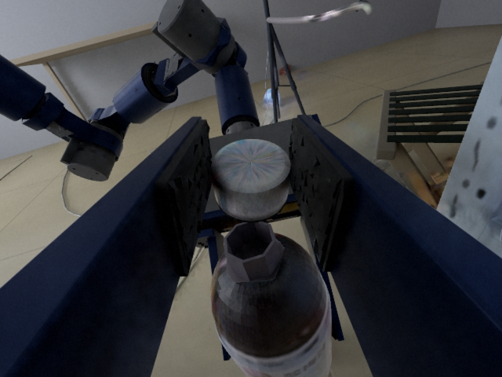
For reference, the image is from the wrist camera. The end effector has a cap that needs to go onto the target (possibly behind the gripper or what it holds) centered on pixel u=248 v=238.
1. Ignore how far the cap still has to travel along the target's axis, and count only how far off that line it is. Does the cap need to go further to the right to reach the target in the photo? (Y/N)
N

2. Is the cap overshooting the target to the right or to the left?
right

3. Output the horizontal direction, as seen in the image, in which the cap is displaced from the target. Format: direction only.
right

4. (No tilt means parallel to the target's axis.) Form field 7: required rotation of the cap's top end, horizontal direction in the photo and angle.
Left, 8°

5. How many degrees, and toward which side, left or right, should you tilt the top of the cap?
8 degrees, left

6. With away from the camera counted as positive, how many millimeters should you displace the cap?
-5.3 mm

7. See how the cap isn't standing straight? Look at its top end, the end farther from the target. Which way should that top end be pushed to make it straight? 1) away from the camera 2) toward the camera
1

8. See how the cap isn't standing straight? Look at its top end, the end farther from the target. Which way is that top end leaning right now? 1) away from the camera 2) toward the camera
2

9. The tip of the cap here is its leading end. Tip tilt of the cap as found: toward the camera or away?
As found, the tip is tilted 15° away from the camera.
